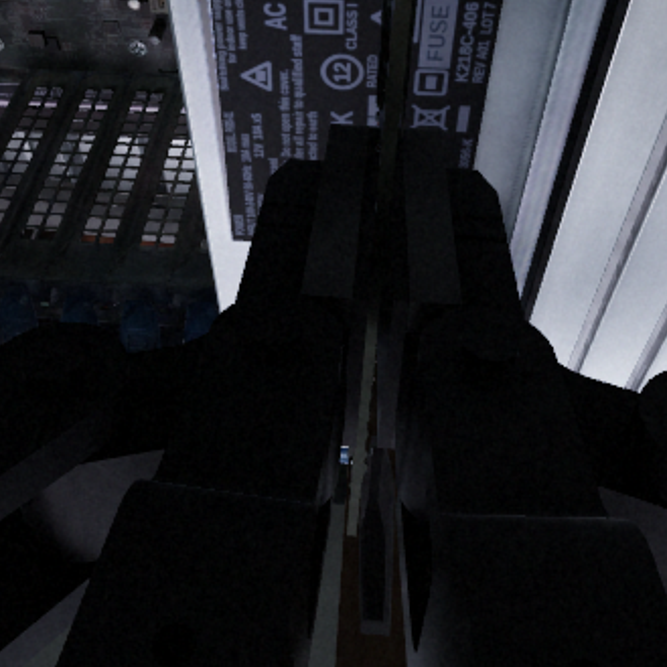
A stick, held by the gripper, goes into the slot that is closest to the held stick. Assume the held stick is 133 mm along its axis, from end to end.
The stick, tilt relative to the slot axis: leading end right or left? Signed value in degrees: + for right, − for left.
-1
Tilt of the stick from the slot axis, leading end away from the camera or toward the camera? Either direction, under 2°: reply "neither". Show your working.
If it were straight, the stick would be seen about 27° from end-on
It's seen about 33° from end-on
Its rear end leans 33 - 27 = 6° away from the camera, so its leading end points toward the camera
Answer: Toward
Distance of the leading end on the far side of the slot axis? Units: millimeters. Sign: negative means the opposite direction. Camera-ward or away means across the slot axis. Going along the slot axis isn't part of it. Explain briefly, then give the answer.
Leading end at [355, 460], slot at [376, 527]
Gap along the axis ≈ 6.0 mm
Pushed straight in, it lands at [354, 474]
Its miss has a component of 49.7 px away from the camera
Scale that way ≈ 5.01 px/mm
Offset = 49.7 / 5.01 = 9.9 mm
Answer: 9.9
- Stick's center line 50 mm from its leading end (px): [372, 268]
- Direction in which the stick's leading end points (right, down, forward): [-0.02, 0.74, 0.67]
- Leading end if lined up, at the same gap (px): [378, 513]
